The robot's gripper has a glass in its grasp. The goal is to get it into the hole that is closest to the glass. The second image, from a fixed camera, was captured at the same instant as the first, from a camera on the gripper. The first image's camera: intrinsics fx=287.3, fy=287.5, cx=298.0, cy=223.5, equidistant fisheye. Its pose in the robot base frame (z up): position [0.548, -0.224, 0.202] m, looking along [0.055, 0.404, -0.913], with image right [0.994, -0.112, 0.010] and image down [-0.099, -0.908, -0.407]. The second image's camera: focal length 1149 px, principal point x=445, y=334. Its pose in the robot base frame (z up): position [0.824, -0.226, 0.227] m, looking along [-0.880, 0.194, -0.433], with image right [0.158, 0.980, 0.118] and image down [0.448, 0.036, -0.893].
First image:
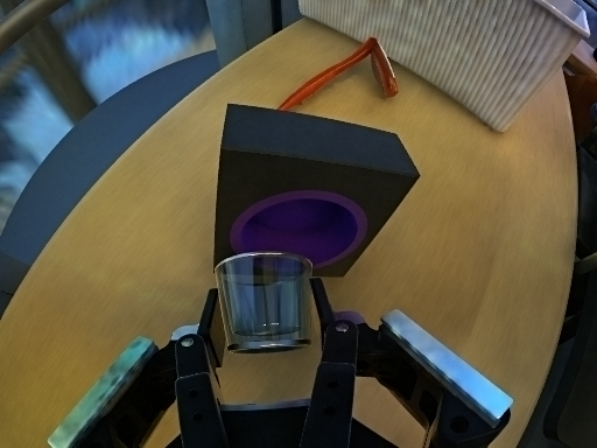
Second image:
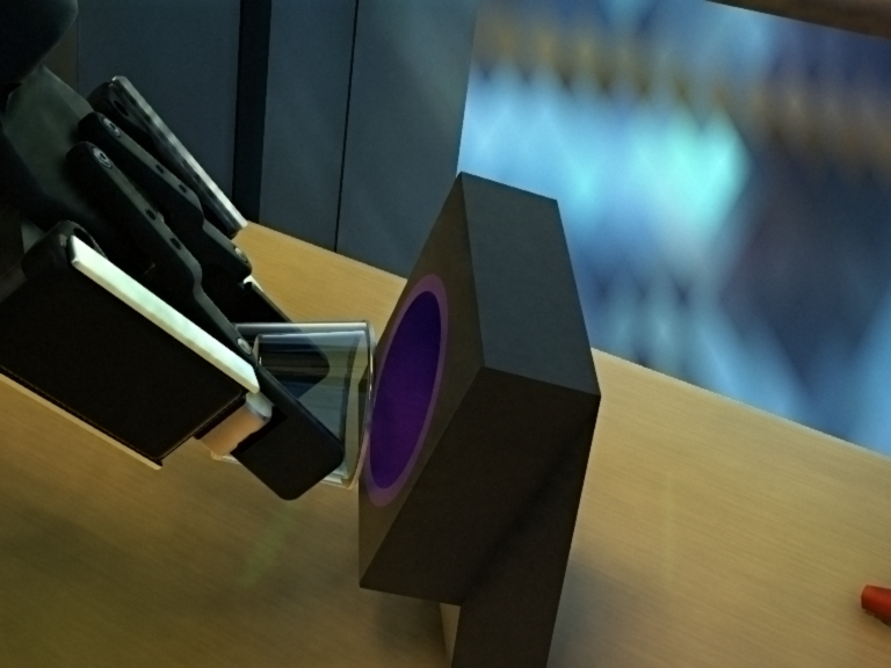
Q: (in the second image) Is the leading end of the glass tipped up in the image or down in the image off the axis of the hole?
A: Up
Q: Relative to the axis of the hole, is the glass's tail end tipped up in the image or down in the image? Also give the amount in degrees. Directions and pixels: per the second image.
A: Down, 7.4 degrees
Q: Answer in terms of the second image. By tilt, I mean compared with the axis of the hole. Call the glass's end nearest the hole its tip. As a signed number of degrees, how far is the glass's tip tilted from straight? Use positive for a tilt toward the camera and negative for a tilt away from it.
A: +4.1°
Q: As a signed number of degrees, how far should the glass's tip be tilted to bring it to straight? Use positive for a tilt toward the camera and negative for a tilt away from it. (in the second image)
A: -4.1°
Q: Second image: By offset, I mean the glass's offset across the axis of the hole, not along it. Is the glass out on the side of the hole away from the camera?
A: Yes
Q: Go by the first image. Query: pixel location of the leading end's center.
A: x=263, y=270
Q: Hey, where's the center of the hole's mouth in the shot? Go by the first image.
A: x=299, y=238
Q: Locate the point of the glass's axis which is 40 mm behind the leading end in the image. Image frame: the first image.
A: x=269, y=349
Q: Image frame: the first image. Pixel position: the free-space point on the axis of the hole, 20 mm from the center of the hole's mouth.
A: x=305, y=277
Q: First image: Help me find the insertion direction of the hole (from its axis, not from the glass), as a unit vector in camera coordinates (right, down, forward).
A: [-0.11, -0.79, 0.60]
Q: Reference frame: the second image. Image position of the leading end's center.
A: x=359, y=404
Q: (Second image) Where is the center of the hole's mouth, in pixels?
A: x=403, y=388
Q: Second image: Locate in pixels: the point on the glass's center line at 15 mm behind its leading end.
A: x=307, y=399
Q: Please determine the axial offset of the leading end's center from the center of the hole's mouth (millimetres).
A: 4.9 mm
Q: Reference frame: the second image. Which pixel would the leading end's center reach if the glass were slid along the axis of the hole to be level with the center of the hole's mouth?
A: x=375, y=408
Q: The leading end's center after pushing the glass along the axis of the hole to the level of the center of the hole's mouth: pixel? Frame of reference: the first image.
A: x=263, y=262
